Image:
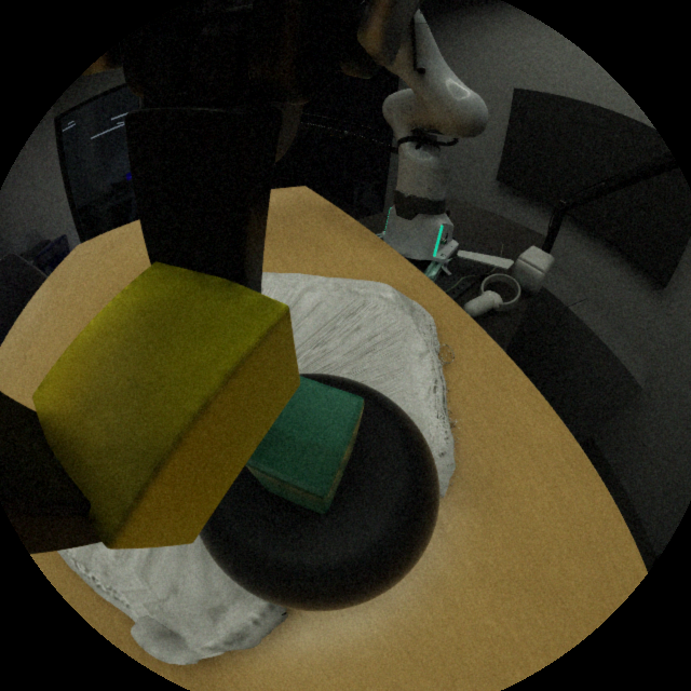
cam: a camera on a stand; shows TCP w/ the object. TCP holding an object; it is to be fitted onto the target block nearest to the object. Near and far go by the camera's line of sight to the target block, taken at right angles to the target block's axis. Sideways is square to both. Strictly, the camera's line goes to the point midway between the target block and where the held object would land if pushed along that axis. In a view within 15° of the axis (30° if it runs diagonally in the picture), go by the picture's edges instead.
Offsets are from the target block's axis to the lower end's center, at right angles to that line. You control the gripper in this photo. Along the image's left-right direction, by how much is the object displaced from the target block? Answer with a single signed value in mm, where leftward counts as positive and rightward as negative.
+25 mm
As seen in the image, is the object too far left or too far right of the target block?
Too far left
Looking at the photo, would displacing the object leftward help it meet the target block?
No
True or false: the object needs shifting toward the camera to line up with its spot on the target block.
False
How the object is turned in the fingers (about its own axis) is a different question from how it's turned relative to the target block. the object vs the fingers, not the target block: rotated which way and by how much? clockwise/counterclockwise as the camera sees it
clockwise, 8°
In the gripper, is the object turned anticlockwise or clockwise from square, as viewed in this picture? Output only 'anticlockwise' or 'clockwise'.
clockwise
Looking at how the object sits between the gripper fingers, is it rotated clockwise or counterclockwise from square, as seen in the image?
Clockwise
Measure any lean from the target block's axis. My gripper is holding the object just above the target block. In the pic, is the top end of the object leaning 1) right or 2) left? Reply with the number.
2
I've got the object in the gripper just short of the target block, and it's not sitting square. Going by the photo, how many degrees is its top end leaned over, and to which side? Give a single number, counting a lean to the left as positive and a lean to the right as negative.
4°
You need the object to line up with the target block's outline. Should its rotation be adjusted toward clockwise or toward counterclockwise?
It should be adjusted toward counterclockwise.
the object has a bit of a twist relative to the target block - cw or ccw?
cw
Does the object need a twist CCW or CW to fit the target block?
It needs a 7° twist CCW.
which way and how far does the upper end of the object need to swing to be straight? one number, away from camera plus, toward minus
+7°
